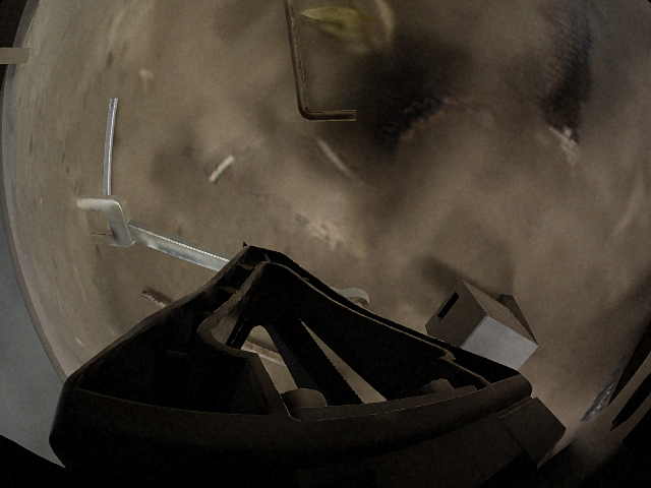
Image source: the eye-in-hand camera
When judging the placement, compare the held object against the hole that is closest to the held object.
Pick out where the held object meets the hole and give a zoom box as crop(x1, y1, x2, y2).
crop(350, 250, 490, 390)
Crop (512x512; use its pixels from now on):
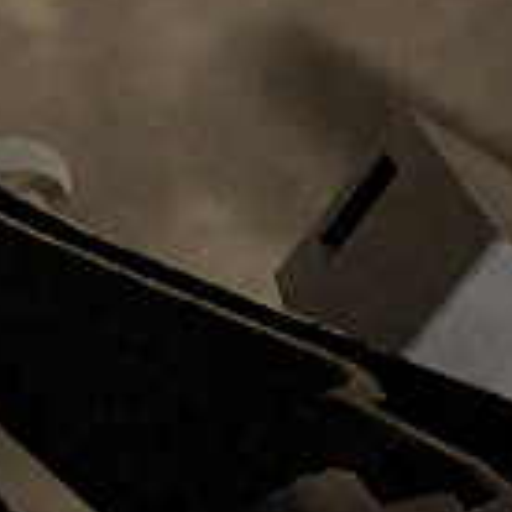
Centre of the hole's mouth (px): x=357, y=206
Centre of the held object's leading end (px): x=60, y=209
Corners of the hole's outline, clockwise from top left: x=385, y=149, x=399, y=170, x=327, y=263, x=317, y=239
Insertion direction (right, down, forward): [0.88, 0.48, 0.03]
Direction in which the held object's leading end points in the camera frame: [0.91, 0.32, 0.28]
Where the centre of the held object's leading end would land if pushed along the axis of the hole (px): x=308, y=332
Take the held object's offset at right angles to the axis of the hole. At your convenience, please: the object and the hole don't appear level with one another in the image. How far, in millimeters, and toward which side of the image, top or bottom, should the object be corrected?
Toward the top, 14.8 mm
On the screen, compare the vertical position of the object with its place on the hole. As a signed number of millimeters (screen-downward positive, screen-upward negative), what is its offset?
+14.8 mm
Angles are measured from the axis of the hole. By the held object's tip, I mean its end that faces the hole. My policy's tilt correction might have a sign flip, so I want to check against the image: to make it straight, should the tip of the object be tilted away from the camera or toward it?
The tip should be tilted toward the camera.
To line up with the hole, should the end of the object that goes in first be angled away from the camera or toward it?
toward
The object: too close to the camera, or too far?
Too close
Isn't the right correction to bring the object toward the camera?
No
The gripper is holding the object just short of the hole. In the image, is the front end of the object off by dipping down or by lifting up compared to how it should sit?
up
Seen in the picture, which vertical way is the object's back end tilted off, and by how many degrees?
Down, 9.7°
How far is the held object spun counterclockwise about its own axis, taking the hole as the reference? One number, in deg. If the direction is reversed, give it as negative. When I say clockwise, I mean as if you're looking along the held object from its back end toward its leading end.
-15.5
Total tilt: 17.0 degrees
